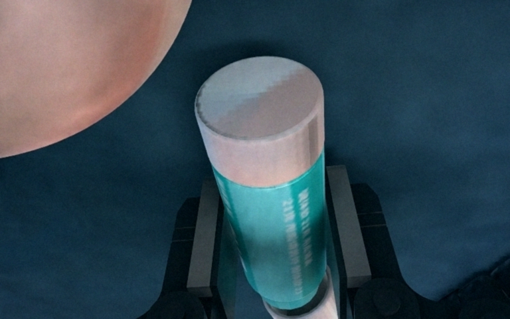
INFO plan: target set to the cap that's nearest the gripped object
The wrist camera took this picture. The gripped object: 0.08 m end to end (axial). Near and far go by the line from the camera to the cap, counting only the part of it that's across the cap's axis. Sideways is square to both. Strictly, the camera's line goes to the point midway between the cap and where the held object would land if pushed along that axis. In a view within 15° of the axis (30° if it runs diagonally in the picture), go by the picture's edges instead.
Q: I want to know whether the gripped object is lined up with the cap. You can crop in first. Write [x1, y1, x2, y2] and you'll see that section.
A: [130, 89, 360, 319]
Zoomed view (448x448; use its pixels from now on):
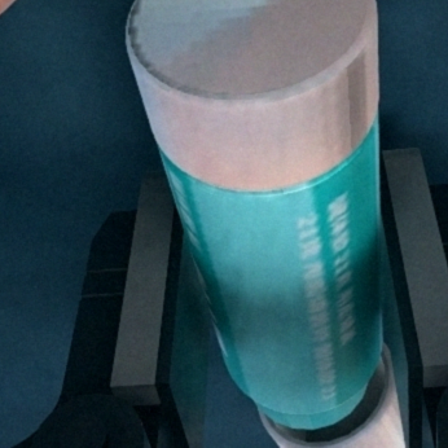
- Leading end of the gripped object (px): (306, 369)
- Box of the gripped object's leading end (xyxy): [245, 314, 369, 429]
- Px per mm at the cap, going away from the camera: 4.9
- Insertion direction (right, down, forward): [0.37, 0.67, 0.65]
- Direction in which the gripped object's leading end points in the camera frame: [0.13, 0.65, 0.75]
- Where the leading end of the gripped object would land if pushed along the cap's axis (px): (322, 393)
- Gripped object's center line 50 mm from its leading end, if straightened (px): (182, 180)
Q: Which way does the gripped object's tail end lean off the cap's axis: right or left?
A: Right
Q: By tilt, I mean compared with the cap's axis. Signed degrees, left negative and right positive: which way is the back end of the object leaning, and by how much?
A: +11°
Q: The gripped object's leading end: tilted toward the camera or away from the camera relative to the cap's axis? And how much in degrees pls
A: Away, 11°
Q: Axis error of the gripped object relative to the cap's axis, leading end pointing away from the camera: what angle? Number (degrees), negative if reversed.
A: 11
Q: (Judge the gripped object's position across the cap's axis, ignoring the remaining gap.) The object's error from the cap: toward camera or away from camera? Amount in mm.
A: Toward camera, 1.9 mm.
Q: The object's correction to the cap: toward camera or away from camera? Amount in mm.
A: Away from camera, 1.9 mm.
